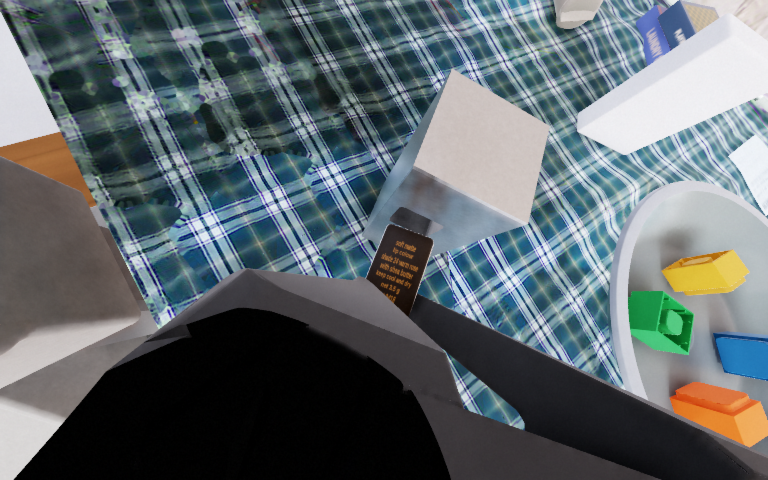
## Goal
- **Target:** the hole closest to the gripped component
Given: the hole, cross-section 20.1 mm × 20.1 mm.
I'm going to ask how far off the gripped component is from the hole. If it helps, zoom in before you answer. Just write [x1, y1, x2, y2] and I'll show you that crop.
[340, 150, 510, 320]
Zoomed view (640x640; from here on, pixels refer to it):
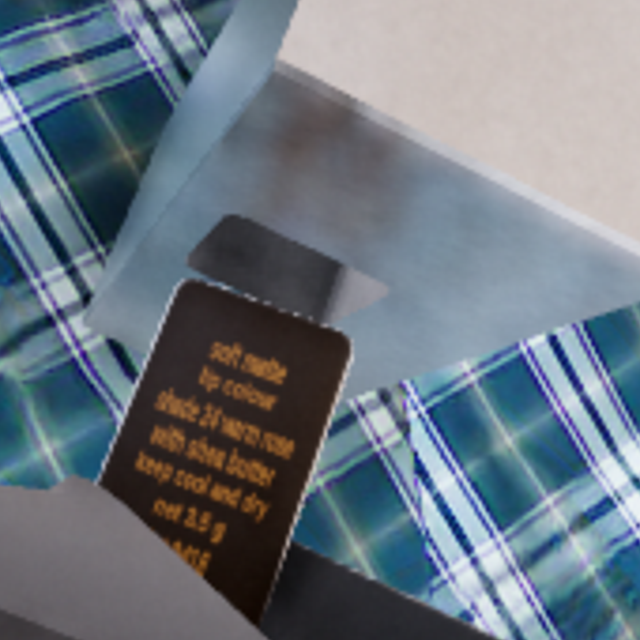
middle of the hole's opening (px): (280, 275)
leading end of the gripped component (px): (261, 326)
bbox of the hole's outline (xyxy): [179, 209, 397, 329]
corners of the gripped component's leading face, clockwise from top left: (183, 266), (361, 331), (327, 377), (179, 322)
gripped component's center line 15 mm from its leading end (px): (213, 453)
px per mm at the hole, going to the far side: 3.3
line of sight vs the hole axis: 67°
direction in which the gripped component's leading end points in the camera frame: [0.36, -0.89, 0.27]
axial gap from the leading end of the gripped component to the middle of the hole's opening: 8 mm
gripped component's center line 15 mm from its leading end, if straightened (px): (214, 453)
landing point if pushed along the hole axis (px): (284, 263)
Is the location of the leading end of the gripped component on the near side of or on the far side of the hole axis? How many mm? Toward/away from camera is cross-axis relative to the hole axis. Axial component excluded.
4 mm to the near side
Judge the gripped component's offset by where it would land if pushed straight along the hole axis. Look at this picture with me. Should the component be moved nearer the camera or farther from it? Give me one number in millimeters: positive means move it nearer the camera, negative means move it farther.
-4 mm
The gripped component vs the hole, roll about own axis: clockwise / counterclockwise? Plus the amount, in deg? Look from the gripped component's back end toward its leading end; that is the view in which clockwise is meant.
14° counterclockwise
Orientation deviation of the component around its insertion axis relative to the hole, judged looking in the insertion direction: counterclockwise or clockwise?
counterclockwise
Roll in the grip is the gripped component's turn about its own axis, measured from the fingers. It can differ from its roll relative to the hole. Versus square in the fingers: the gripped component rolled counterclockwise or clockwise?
counterclockwise
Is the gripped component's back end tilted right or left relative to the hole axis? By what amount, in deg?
0°
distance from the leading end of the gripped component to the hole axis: 4 mm
